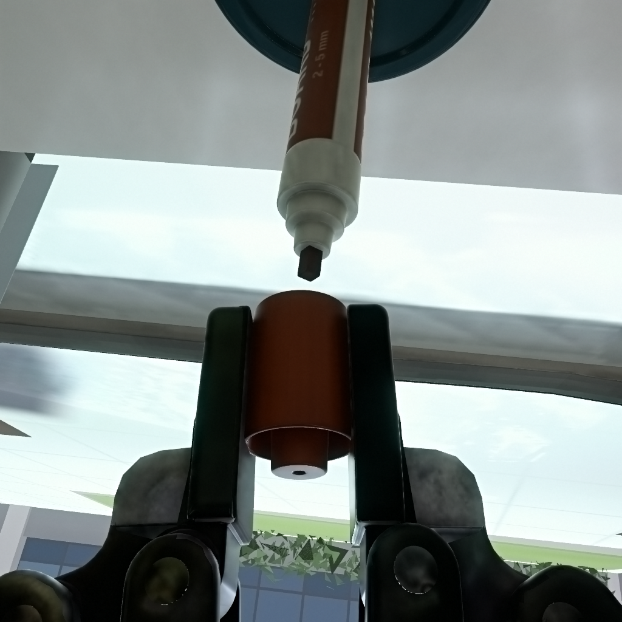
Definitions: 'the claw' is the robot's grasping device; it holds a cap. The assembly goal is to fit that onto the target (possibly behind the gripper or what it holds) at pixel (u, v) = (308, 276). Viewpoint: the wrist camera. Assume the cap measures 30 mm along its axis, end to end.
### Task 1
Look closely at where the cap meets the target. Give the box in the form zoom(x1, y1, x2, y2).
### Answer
zoom(120, 180, 410, 470)
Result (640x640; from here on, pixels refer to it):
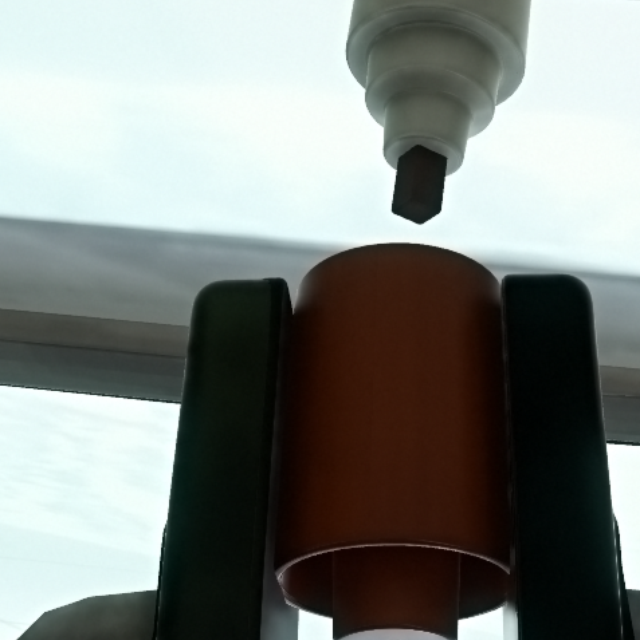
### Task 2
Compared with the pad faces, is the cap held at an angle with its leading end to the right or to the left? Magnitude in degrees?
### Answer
1 deg right
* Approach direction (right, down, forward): [0.11, -0.88, 0.46]
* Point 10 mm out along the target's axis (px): (403, 309)
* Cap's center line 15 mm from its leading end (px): (398, 457)
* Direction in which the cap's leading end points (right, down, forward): [0.00, -0.84, 0.54]
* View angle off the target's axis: 59 deg
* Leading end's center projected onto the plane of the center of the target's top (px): (412, 204)
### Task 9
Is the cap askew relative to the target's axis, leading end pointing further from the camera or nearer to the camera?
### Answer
Further
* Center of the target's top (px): (415, 213)
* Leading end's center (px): (400, 299)
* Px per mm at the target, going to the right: 10.9
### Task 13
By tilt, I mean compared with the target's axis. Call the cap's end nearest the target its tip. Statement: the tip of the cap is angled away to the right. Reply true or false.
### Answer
false
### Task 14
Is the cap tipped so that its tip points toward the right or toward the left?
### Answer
Its tip points toward the left.
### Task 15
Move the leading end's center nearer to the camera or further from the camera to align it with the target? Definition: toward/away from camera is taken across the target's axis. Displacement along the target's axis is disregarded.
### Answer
Further
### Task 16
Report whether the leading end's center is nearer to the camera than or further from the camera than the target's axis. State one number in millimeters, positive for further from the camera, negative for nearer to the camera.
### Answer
-1.5
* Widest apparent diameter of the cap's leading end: 209 px
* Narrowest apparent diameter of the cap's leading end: 110 px
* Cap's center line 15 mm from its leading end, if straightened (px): (379, 462)
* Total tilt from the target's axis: 8 deg
